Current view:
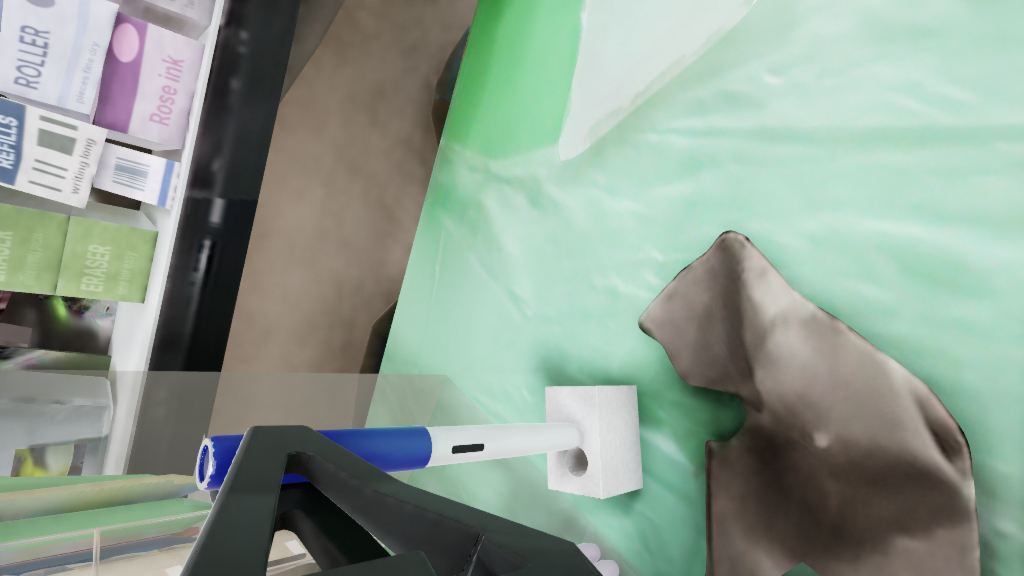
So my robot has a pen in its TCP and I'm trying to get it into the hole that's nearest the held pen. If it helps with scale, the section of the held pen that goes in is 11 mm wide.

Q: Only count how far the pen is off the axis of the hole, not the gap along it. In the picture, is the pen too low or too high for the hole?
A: It's too high in the picture.
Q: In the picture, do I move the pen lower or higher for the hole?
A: Move it lower in the picture.
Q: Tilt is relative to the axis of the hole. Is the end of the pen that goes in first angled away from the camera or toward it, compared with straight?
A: away
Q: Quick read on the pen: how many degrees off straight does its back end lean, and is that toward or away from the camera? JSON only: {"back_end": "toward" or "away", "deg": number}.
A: {"back_end": "toward", "deg": 2.4}
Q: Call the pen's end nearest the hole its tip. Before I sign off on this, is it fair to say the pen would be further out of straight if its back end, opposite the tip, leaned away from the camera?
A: No
